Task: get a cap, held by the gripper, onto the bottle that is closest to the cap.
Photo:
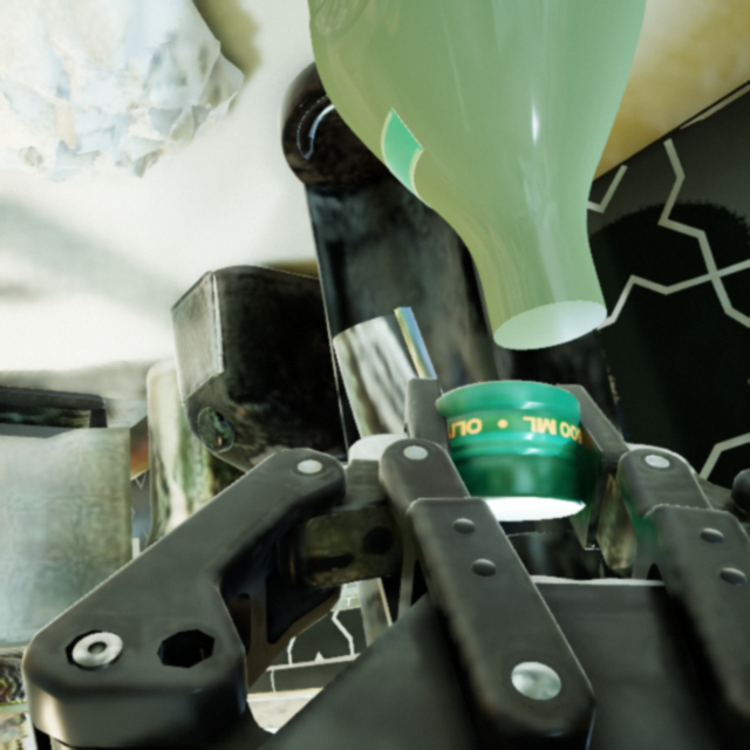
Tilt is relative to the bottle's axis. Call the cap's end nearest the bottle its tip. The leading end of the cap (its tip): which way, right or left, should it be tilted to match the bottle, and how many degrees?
Left, 9°

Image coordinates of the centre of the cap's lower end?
(505, 402)

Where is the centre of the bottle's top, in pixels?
(549, 326)

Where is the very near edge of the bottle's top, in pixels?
(546, 304)

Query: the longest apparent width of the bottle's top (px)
117 px

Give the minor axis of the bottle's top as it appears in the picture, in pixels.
41 px

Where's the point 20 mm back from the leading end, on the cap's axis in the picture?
(508, 494)

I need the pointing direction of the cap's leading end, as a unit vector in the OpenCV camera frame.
[0.03, -0.94, 0.35]

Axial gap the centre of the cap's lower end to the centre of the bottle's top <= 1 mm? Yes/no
No

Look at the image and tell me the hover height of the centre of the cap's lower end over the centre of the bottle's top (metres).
0.0157 m

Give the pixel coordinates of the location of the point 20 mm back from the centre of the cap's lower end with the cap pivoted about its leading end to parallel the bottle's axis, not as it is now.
(524, 493)

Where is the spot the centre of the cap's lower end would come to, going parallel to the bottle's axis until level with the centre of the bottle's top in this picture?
(490, 336)
